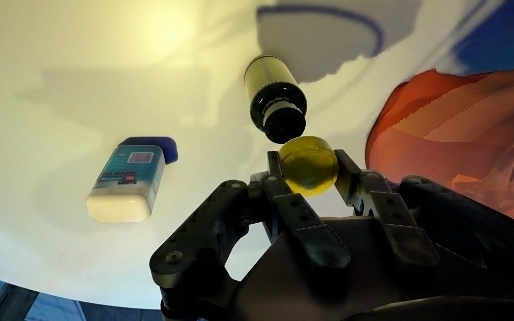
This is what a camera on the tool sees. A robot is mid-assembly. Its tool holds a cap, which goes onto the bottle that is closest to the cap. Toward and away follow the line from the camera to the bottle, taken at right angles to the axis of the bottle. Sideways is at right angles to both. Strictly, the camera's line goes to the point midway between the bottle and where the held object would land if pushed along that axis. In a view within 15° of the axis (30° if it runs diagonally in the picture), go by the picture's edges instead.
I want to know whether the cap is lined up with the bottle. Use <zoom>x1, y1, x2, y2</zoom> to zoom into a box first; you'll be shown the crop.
<zoom>230, 70, 360, 200</zoom>
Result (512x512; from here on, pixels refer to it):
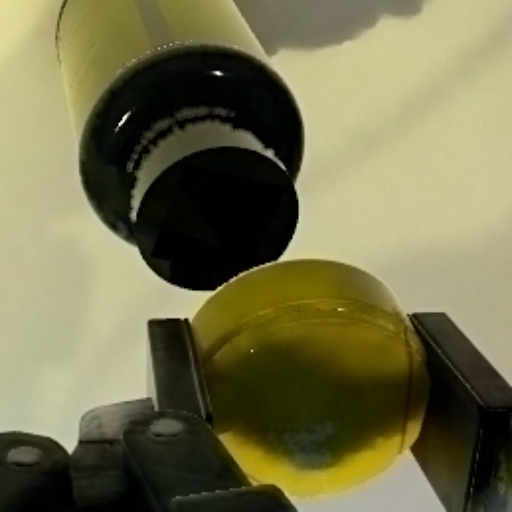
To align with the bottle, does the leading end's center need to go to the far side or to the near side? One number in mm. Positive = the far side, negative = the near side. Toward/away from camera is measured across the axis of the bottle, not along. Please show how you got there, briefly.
Leading end at (292, 352), bottle at (216, 222)
Gap along the axis ≈ 33.0 mm
Pushed straight on, it lands at (250, 251)
Its miss has a component of 40.1 px to the far side
Scale that way ≈ 4.19 px/mm
Offset = 40.1 / 4.19 = 9.6 mm
Answer: -9.6
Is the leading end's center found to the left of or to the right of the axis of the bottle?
right
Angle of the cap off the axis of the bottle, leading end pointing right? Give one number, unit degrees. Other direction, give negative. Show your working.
Leading end at (292, 352)
10 mm back along its center line: (303, 390)
If it were straight, that would be at (307, 389)
The difference has a component of 4.6 px left
At about 6.11 px/mm, that's 4.6 / 6.11 = 0.8 mm
Its rear end leans asin(0.8 / 10) = 5° that way, so its leading end points right
Answer: 5
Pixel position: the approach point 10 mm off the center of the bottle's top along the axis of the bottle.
(227, 249)
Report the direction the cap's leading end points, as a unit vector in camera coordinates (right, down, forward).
[-0.03, -0.64, 0.77]
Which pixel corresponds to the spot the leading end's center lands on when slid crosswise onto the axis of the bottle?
(254, 321)
